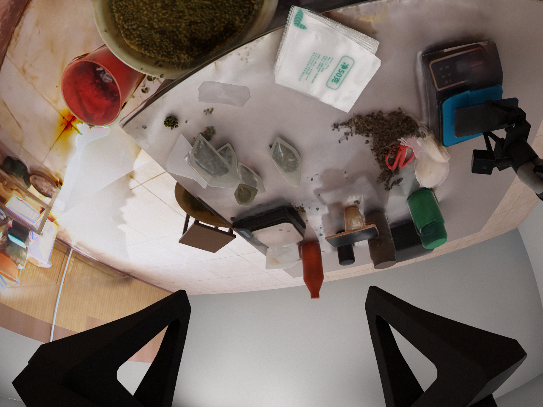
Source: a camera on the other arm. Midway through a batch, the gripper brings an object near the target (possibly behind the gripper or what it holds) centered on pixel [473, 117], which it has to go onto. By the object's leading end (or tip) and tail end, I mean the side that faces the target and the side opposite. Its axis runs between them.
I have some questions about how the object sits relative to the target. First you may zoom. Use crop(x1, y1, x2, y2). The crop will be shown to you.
crop(410, 40, 540, 170)
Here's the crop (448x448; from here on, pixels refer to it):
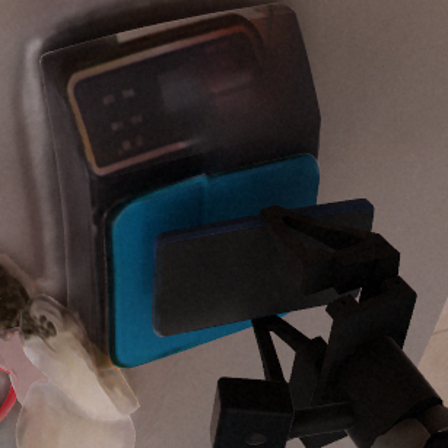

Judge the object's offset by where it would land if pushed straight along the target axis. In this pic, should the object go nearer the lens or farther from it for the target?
Farther

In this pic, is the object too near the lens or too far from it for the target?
Too near

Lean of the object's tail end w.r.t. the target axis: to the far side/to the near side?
near side

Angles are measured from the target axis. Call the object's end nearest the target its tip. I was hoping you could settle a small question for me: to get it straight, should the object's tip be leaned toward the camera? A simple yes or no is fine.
Yes

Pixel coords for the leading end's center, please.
(263, 262)

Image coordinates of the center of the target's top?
(218, 266)

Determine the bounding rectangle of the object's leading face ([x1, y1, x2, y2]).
[150, 195, 368, 330]

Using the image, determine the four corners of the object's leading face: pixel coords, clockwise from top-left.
(151, 232), (368, 195), (352, 291), (150, 330)

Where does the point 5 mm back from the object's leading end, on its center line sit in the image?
(267, 267)

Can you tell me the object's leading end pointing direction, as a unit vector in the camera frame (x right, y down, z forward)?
[0.13, -0.83, 0.55]

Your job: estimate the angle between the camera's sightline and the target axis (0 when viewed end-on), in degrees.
53.9°

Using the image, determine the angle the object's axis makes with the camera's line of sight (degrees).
48.4°

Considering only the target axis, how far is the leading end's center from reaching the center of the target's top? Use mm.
29.2 mm

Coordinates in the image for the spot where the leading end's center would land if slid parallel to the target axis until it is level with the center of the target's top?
(237, 233)

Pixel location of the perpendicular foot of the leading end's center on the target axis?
(243, 296)
